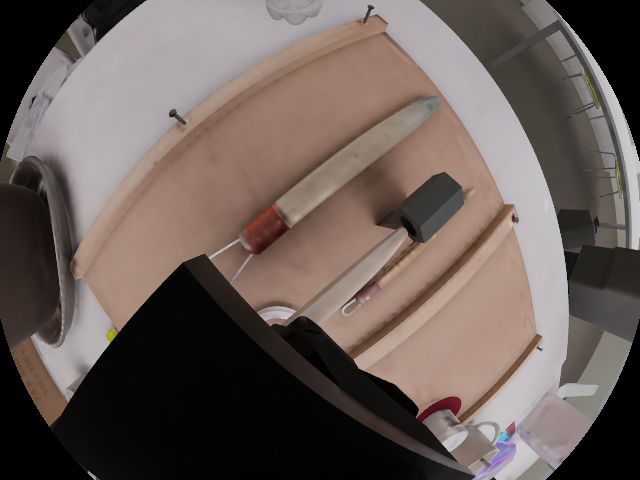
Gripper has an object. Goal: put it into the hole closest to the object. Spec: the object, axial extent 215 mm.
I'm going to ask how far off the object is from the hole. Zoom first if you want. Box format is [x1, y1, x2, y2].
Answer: [330, 180, 430, 280]
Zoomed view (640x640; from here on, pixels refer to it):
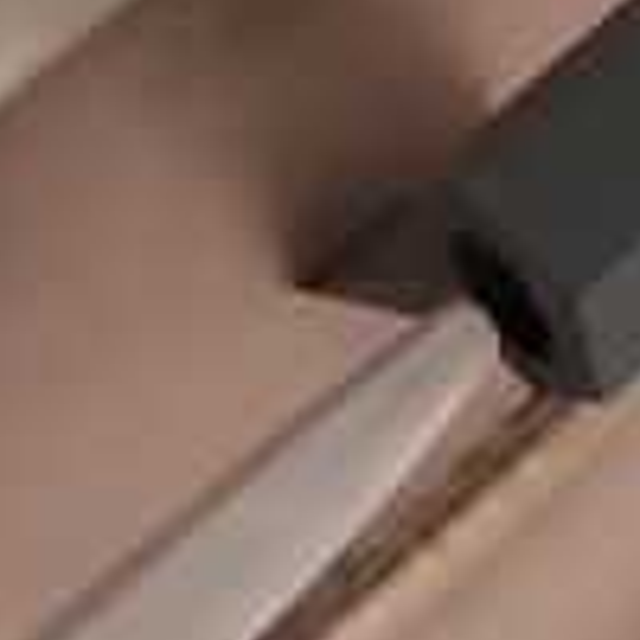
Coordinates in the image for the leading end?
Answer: x=480, y=321
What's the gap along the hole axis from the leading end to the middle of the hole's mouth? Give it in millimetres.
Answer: 3.0 mm
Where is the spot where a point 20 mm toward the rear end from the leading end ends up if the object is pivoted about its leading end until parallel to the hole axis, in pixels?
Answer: x=327, y=454
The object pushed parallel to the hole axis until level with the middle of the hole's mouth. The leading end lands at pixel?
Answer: x=502, y=301
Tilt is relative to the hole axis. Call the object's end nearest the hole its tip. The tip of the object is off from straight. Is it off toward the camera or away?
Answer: away
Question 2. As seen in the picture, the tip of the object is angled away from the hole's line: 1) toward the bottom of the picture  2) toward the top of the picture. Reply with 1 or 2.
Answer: 2
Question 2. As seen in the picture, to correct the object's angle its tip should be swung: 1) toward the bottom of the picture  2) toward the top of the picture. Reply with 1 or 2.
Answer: 1
